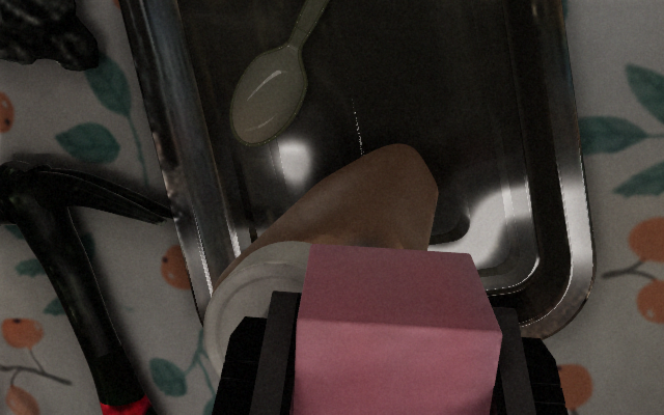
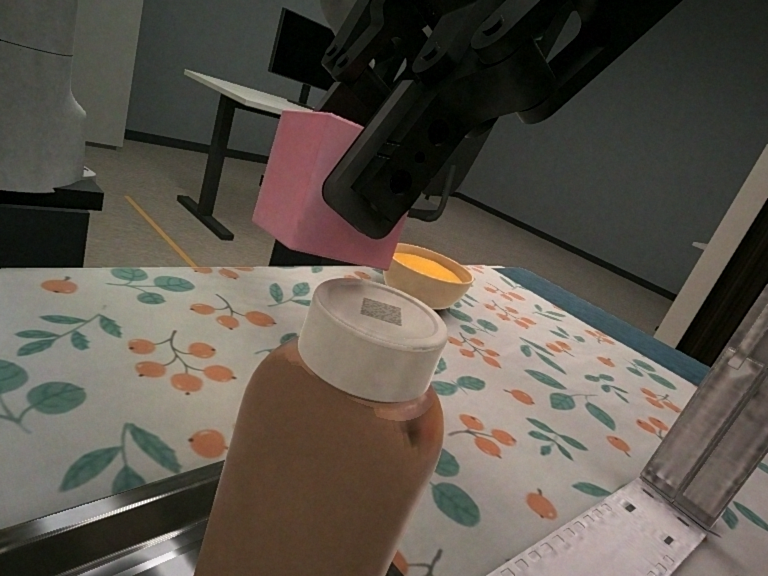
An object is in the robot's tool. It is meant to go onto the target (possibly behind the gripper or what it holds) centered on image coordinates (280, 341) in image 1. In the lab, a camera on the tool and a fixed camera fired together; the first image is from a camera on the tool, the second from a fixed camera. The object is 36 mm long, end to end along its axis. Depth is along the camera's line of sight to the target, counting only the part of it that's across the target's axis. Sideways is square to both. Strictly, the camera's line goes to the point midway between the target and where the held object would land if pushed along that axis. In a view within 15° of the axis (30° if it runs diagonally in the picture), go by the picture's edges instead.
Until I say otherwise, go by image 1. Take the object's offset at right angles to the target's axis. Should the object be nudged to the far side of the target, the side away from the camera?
Yes
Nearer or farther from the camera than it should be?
nearer
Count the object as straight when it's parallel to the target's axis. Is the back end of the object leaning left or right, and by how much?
Right, 10°
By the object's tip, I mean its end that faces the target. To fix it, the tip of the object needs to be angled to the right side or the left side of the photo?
It needs to be angled to the right side.
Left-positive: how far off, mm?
-19.7 mm
